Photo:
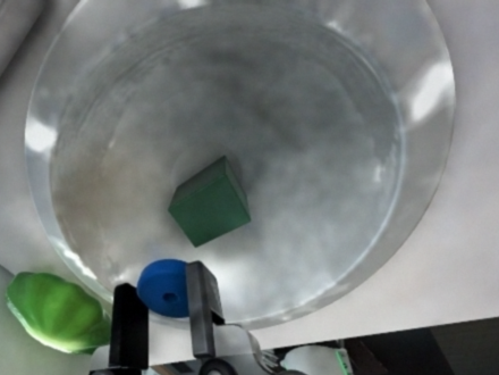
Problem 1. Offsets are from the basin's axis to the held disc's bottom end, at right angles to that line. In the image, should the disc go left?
No
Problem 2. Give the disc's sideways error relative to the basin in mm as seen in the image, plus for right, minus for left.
-10.7 mm
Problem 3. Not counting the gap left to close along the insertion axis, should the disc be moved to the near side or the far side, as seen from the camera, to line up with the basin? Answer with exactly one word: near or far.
near
